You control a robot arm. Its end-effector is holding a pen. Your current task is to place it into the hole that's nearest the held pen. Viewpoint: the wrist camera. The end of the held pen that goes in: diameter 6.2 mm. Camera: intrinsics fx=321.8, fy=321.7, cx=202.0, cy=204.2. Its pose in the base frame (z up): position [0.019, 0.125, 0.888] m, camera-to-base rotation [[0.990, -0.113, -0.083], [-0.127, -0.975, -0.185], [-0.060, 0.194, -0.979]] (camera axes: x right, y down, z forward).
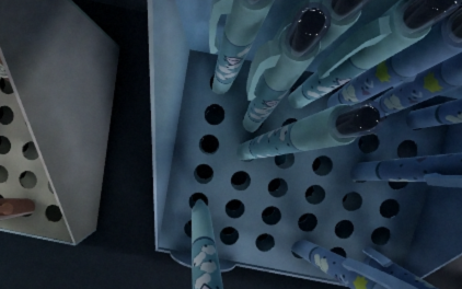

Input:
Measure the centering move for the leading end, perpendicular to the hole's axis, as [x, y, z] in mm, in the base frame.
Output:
[-1.3, -1.8, 0.0]

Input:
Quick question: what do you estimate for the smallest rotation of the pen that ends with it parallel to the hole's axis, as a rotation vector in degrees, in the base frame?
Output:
[-14, -4, 0]

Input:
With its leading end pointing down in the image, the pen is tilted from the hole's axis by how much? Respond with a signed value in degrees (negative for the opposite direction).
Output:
-13.4

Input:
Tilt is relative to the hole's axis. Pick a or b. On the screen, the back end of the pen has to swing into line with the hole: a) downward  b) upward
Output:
b

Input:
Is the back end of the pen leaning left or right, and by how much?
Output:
Right, 5.9°

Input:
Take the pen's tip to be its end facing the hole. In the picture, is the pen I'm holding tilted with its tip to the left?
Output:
Yes

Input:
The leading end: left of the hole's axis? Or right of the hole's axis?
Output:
Right

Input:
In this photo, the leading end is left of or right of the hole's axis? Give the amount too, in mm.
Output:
1.0 mm right

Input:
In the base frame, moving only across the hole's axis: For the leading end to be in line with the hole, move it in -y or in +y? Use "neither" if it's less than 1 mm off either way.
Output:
-y

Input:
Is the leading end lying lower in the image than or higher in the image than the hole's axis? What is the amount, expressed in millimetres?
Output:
1.9 mm higher

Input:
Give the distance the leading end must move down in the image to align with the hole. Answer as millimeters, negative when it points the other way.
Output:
+1.9

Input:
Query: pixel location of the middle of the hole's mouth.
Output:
(198, 202)

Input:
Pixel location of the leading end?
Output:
(199, 200)

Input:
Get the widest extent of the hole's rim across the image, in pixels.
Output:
20

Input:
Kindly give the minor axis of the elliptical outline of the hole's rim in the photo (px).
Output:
19

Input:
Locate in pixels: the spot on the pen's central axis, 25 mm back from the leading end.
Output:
(201, 220)

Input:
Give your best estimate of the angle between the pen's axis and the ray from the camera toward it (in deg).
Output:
24.0

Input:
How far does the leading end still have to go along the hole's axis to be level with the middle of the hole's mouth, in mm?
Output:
Hard to tell from nearly end-on: about 0 to 16 mm. A side view would settle it.

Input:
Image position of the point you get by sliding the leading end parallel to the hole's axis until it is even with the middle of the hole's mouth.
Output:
(200, 198)
